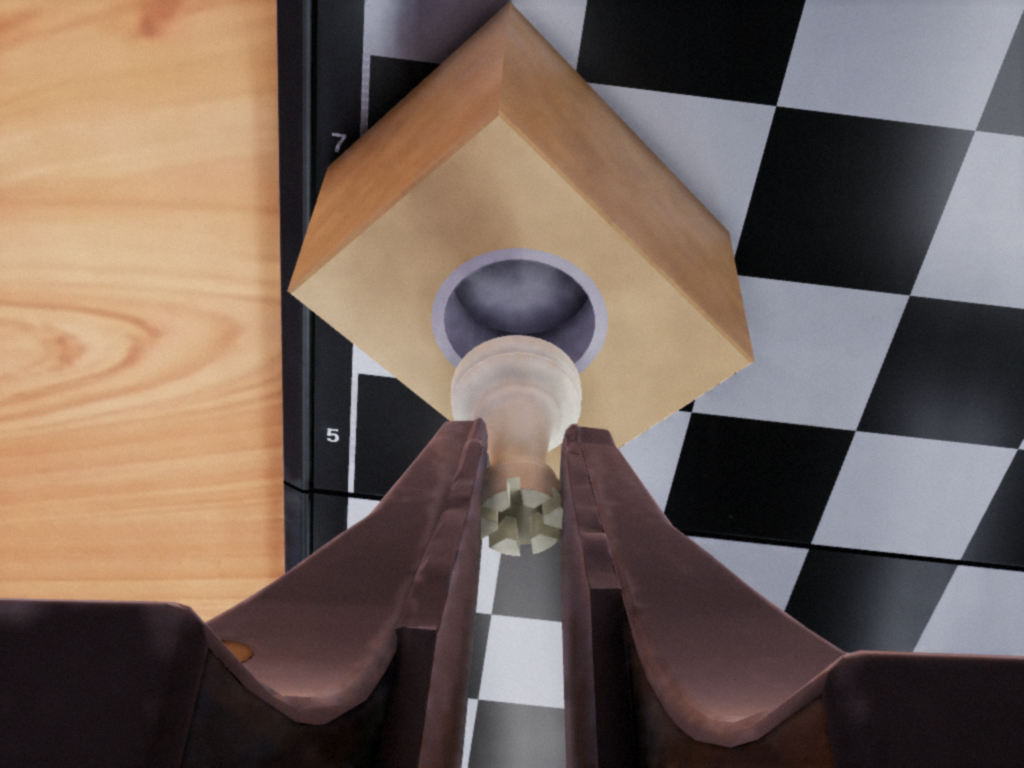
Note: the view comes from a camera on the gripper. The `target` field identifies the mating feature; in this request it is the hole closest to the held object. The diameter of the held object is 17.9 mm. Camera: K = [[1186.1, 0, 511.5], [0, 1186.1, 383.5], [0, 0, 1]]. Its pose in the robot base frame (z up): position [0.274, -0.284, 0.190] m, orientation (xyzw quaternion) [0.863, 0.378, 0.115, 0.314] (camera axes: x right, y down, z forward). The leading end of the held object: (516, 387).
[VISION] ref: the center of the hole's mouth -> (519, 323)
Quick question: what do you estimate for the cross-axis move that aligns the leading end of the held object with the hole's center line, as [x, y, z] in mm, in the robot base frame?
[-3.3, 3.3, 0.0]

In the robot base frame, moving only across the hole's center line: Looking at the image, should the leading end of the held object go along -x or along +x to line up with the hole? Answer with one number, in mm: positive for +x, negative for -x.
-3

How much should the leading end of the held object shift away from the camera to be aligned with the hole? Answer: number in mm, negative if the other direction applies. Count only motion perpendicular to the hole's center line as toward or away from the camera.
-5

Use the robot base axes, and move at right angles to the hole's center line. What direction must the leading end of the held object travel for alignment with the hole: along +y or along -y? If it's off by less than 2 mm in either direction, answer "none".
+y

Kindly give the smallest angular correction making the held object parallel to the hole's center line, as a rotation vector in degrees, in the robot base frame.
[4, 0, 0]

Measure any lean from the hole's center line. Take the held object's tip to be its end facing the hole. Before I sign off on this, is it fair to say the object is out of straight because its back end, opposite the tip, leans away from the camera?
No

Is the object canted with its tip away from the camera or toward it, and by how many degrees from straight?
Tip away from the camera, 3°
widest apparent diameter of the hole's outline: 151 px
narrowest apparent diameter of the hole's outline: 122 px
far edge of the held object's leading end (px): (513, 437)
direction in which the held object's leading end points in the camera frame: [-0.02, -0.60, 0.80]
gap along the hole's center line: 9 mm
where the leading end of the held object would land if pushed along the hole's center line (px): (518, 349)
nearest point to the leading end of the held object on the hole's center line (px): (517, 360)
